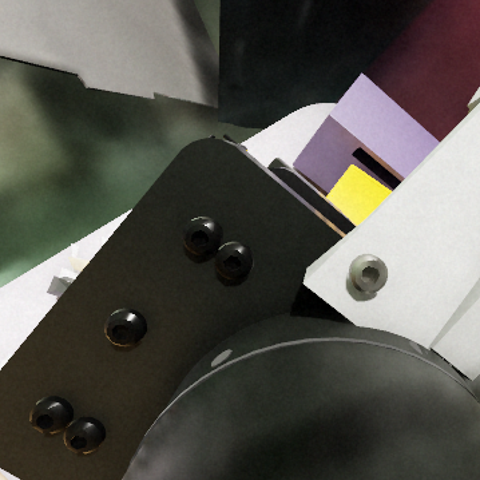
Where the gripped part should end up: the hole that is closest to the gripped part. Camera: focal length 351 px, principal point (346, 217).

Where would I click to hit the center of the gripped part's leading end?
(380, 184)
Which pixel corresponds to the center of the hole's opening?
(385, 175)
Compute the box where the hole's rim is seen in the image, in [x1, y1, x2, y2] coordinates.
[351, 146, 419, 202]
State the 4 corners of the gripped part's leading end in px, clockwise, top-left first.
(352, 162), (410, 202), (407, 206), (350, 167)
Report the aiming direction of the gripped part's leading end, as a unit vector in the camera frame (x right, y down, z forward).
[0.50, -0.71, 0.50]
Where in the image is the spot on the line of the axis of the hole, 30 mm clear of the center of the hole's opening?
(362, 215)
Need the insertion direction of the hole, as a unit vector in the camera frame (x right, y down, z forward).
[0.45, -0.74, 0.51]
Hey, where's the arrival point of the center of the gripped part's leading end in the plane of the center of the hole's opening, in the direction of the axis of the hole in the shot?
(385, 175)
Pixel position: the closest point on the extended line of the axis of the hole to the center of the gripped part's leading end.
(380, 184)
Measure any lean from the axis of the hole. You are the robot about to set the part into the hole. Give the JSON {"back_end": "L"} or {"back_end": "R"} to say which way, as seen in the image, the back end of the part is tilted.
{"back_end": "L"}
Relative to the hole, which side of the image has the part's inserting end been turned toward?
Right
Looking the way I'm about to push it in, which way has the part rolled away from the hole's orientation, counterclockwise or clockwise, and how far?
Counterclockwise, 12.5°.
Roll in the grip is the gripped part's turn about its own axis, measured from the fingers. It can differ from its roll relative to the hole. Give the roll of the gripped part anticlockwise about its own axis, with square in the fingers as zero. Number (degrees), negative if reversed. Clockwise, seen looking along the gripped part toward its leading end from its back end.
12.4
